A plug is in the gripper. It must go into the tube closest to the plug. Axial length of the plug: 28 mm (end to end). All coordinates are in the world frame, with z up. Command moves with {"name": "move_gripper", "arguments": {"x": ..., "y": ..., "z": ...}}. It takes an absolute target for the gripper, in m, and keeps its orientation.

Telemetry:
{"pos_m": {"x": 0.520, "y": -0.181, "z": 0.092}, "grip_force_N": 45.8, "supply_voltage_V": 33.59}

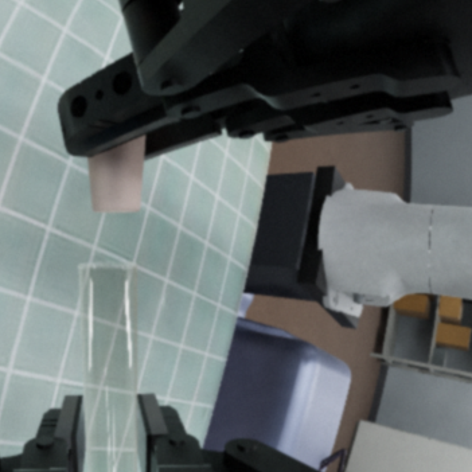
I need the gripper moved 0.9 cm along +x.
{"name": "move_gripper", "arguments": {"x": 0.529, "y": -0.181, "z": 0.092}}
